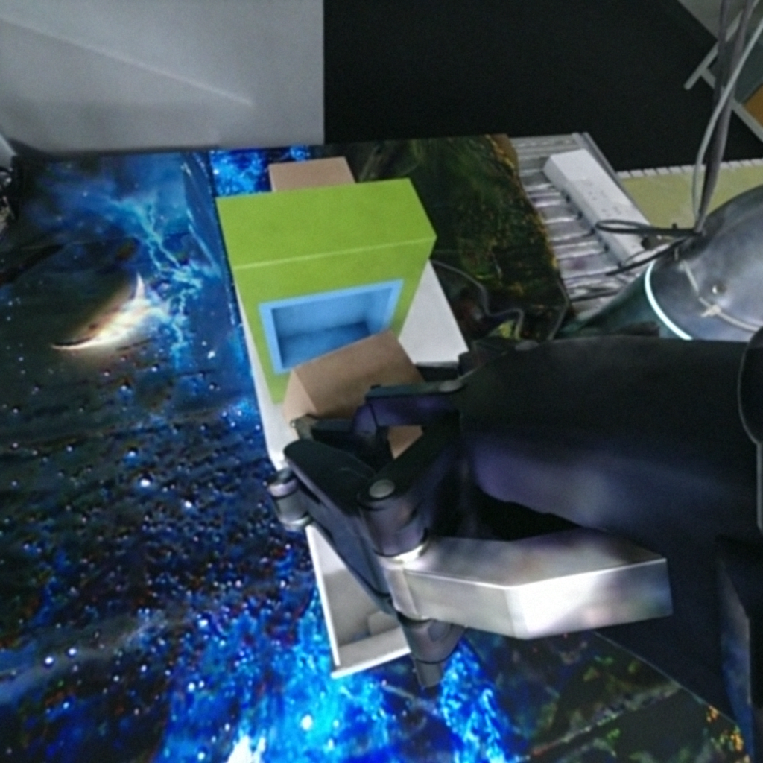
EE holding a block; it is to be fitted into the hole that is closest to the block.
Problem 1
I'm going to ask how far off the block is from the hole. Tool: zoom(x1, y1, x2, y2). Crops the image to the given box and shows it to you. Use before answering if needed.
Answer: zoom(190, 240, 460, 510)
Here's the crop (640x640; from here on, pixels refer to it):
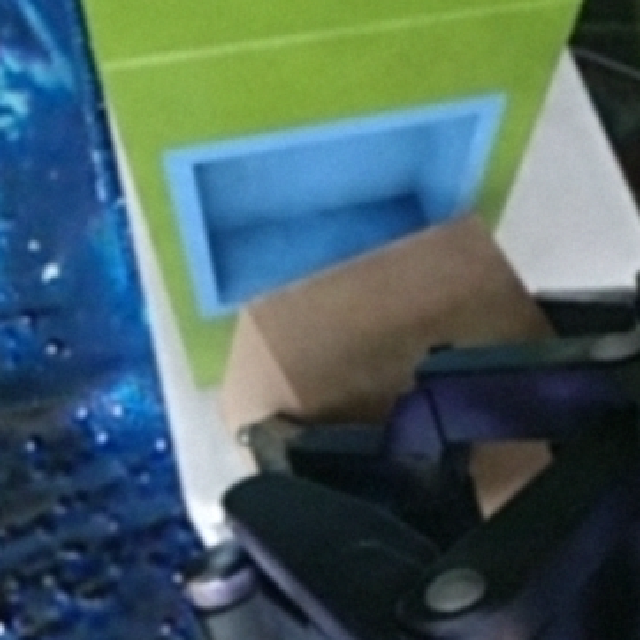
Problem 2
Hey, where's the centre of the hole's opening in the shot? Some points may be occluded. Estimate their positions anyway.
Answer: x=337, y=219
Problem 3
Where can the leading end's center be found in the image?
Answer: x=337, y=314
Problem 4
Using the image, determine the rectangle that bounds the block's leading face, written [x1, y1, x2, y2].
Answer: [214, 207, 476, 409]
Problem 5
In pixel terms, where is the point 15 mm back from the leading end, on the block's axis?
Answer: x=370, y=368
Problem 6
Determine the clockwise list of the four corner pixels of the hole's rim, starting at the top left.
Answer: x=191, y=163, x=480, y=112, x=440, y=258, x=219, y=306
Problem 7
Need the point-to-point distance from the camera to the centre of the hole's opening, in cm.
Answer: 21.0 cm
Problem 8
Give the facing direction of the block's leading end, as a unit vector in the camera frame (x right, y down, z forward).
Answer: [-0.52, -0.83, 0.21]
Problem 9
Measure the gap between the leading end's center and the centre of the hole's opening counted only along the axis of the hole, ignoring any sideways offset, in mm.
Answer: 17.7 mm
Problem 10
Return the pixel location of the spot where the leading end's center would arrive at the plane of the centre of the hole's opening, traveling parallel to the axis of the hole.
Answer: x=317, y=248
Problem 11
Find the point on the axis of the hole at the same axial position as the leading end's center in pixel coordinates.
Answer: x=358, y=286
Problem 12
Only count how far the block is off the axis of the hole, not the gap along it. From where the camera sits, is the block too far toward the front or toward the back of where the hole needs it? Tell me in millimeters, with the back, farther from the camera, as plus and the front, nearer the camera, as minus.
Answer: +11.0 mm
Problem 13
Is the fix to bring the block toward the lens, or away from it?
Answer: Toward the lens, 11.0 mm.
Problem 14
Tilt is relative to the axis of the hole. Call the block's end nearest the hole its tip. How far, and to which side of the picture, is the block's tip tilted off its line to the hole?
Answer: 13.3° to the left
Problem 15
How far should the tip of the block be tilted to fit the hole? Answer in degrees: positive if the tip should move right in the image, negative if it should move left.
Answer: +13.3°
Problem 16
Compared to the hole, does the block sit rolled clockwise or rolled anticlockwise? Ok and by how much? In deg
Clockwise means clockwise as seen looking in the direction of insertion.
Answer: Clockwise, 9.1 degrees
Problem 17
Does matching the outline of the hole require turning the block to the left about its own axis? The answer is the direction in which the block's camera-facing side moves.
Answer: Yes
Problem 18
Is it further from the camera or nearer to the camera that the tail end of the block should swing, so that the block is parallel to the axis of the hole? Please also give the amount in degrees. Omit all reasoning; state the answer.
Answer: Nearer, 6.6 degrees
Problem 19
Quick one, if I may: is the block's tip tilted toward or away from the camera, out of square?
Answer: Toward
